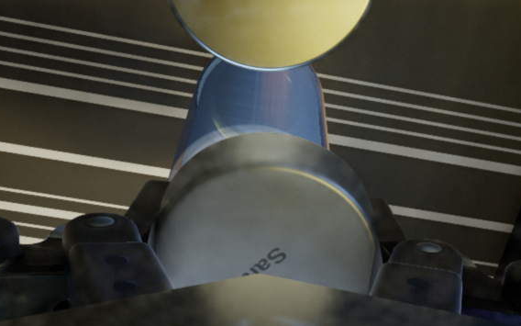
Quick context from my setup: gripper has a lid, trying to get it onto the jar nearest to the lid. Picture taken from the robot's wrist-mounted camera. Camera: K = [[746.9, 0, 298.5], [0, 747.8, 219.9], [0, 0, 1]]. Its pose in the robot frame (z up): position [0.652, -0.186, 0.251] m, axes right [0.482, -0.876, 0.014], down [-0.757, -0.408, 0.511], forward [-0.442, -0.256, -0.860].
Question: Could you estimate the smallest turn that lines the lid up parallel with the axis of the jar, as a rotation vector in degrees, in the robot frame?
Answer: [0, 1, 0]

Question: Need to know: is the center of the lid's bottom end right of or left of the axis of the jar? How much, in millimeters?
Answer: 4.1 mm right

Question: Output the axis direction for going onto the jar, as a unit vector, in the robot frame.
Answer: [0.00, 0.00, -1.00]

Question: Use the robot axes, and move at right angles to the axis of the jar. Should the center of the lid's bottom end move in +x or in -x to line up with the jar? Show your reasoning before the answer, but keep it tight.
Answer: Move right ≈ -4.1 mm, along [0.40, -0.91, 0.00]
Move away from the camera ≈ 14.0 mm, along [-0.91, -0.40, 0.00]
x: -4.1 × 0.4 + 14.0 × -0.91 = -14.4 mm
Answer: -x

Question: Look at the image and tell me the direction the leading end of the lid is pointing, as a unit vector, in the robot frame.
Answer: [0.03, 0.01, -1.00]

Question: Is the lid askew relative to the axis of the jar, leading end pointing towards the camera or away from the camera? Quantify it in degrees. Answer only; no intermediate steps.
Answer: 1° towards

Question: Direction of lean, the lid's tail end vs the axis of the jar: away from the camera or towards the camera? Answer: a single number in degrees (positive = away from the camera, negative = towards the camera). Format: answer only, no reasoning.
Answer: 1

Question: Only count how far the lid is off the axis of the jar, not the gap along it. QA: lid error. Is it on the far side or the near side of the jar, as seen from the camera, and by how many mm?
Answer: Near side, 14.0 mm

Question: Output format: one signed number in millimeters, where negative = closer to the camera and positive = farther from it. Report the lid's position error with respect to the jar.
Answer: -14.0

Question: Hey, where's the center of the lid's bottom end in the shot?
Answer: [267, 228]

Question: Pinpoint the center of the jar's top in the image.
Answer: [250, 207]

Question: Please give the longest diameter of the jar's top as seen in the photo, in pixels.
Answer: 165

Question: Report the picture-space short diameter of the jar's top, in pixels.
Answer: 142

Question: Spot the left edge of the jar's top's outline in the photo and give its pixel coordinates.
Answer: [167, 201]

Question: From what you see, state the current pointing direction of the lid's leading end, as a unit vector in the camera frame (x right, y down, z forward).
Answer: [-0.01, -0.53, 0.85]

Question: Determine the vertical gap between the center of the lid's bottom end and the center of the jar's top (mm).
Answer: 32.8

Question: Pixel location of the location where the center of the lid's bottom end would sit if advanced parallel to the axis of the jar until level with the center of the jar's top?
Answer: [270, 158]

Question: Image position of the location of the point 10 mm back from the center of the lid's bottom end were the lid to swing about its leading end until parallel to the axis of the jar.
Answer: [265, 254]

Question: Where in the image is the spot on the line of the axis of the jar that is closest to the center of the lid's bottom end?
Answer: [243, 282]

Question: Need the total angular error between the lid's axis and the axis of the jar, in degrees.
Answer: 1
